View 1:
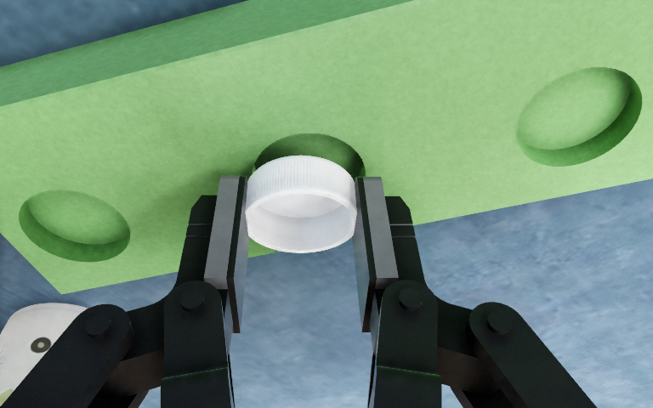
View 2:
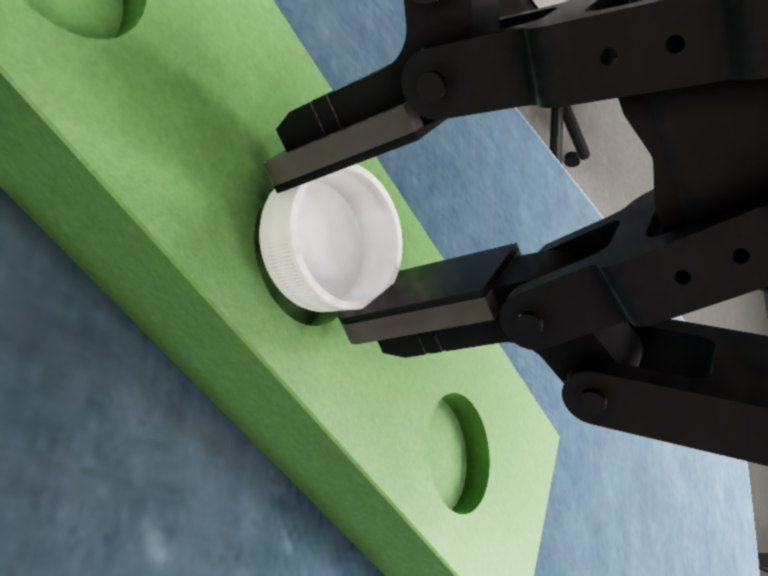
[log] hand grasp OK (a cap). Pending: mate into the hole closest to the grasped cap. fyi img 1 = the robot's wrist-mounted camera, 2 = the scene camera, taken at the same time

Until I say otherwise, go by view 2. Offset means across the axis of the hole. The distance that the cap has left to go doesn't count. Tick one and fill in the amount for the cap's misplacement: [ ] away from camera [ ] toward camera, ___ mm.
Toward camera, 0.9 mm
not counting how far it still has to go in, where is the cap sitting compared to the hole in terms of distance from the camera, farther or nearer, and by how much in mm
nearer, 0.9 mm
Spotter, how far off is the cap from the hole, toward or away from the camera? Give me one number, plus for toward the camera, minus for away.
+0.9 mm
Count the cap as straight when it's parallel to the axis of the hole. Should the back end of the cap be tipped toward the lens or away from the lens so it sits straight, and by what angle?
Away from the lens, 11°
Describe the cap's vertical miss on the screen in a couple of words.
Too far up
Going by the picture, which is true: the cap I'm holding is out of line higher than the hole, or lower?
higher
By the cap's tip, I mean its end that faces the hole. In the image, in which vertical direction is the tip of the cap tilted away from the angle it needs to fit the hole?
Up
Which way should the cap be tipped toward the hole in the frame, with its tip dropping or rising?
dropping
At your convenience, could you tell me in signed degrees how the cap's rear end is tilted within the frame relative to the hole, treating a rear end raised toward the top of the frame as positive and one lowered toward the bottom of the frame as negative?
-3°
